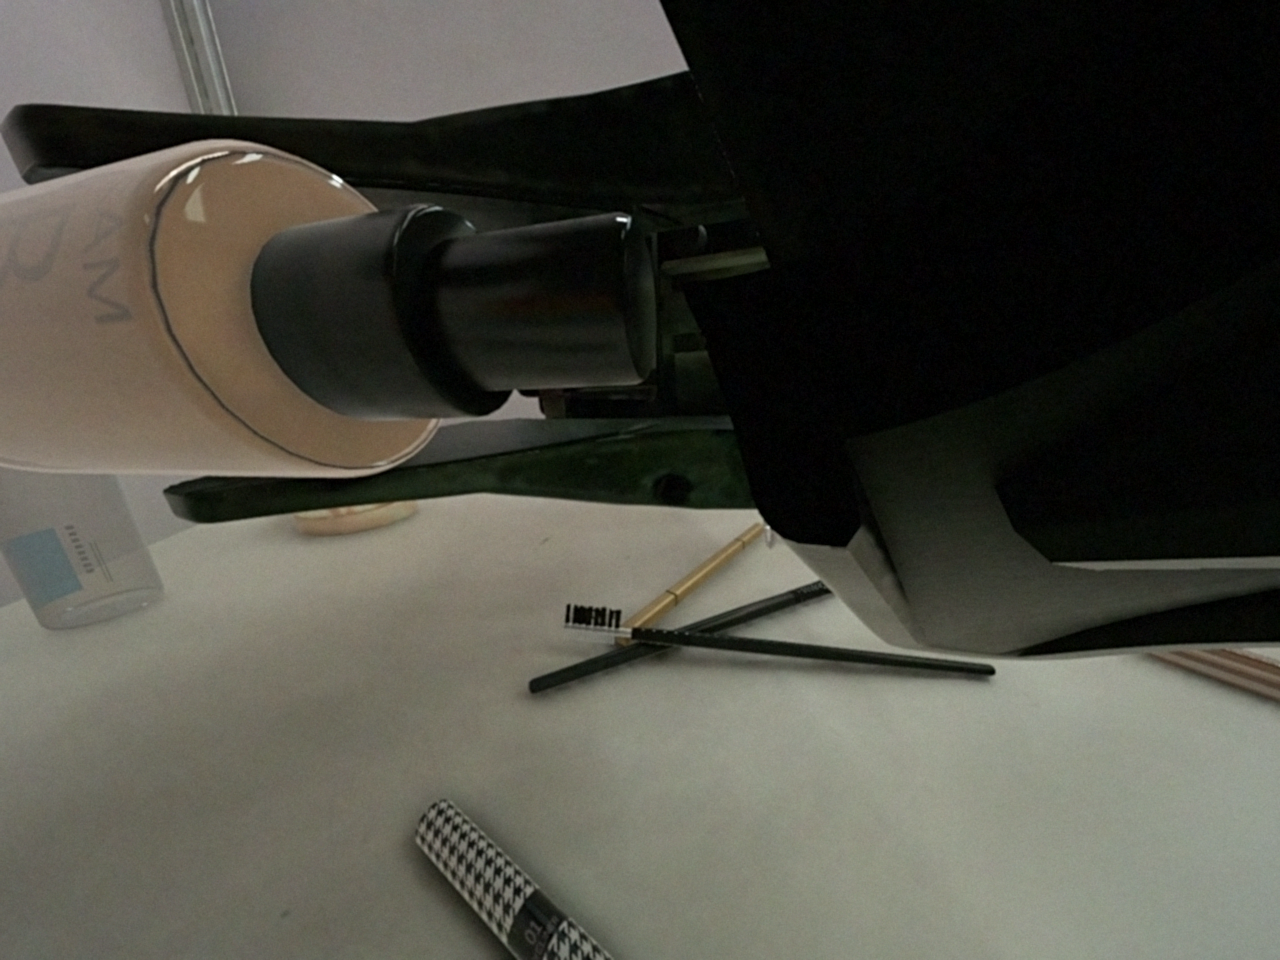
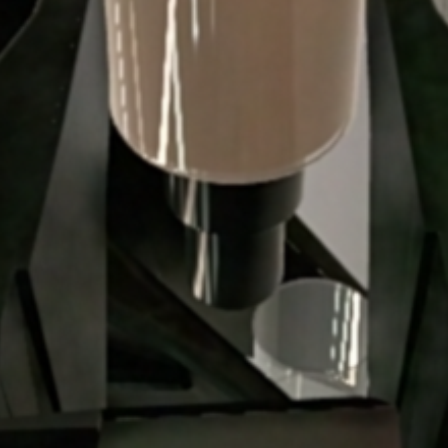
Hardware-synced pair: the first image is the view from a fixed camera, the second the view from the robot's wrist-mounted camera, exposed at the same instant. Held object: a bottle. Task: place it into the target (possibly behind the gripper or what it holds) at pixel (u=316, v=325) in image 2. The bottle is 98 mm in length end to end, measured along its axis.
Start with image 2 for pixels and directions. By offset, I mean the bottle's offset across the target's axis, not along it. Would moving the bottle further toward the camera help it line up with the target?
No

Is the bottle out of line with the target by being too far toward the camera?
Yes

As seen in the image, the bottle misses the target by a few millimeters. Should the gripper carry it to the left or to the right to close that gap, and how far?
To the right, 15 mm

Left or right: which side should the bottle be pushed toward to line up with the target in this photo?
right
